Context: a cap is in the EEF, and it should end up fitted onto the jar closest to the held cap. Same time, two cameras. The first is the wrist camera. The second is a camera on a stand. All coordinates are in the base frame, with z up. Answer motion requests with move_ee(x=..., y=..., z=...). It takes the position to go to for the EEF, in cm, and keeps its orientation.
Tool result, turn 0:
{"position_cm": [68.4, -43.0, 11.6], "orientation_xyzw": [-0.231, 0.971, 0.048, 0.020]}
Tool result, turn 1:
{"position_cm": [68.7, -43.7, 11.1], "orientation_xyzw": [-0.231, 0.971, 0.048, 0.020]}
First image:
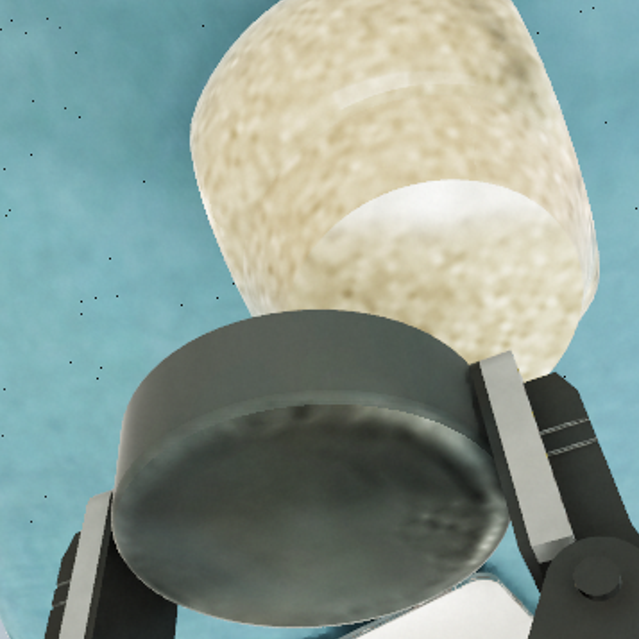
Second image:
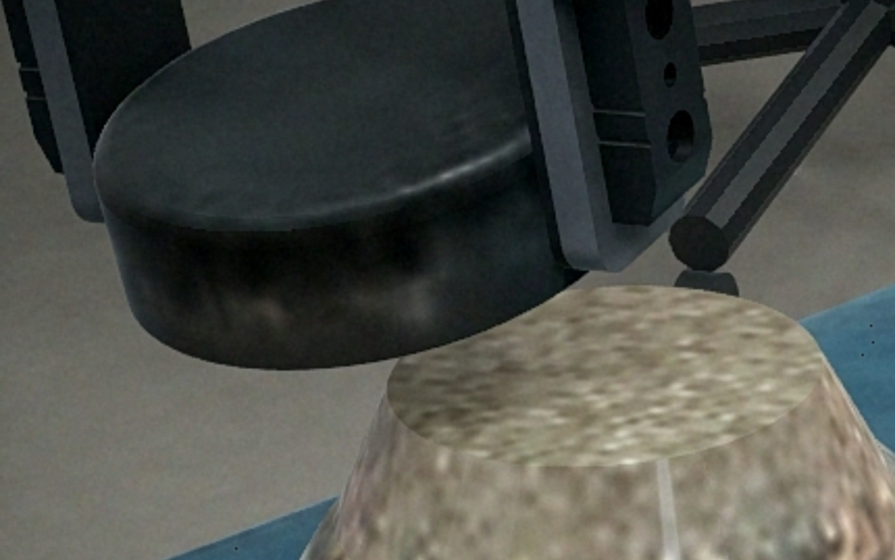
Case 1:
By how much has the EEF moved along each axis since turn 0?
[0.3, -0.7, -0.5]
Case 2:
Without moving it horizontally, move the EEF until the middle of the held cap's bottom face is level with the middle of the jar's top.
move_ee(x=68.7, y=-43.7, z=9.5)
